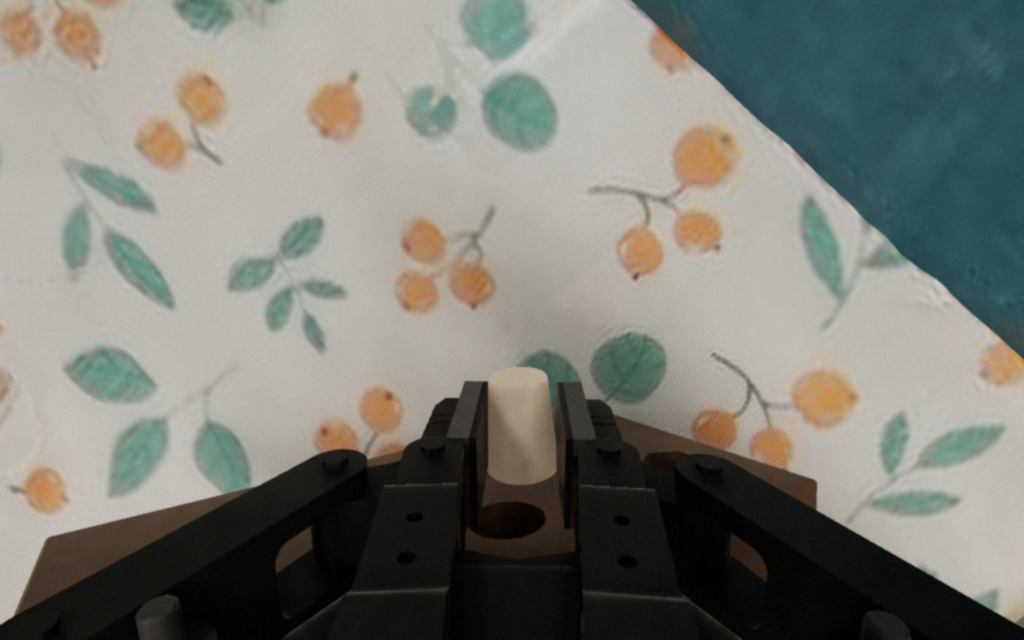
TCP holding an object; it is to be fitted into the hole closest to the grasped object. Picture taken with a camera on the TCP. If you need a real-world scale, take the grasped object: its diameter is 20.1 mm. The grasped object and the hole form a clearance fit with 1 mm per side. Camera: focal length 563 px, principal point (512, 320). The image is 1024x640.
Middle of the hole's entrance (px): (506, 519)
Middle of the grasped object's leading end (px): (522, 466)
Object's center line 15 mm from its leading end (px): (519, 416)
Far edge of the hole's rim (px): (506, 501)
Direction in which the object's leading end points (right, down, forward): [0.05, 0.97, 0.26]
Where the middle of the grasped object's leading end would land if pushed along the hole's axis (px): (525, 518)
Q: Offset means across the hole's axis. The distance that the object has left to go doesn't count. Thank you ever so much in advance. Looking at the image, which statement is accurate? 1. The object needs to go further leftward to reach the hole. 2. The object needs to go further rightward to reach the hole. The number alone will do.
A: 1
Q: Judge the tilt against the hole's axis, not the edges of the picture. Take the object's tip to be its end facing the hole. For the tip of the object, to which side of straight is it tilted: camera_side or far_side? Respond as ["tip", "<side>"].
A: ["tip", "far_side"]
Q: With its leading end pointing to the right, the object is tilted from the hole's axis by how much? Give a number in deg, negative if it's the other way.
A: 0
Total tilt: 8°
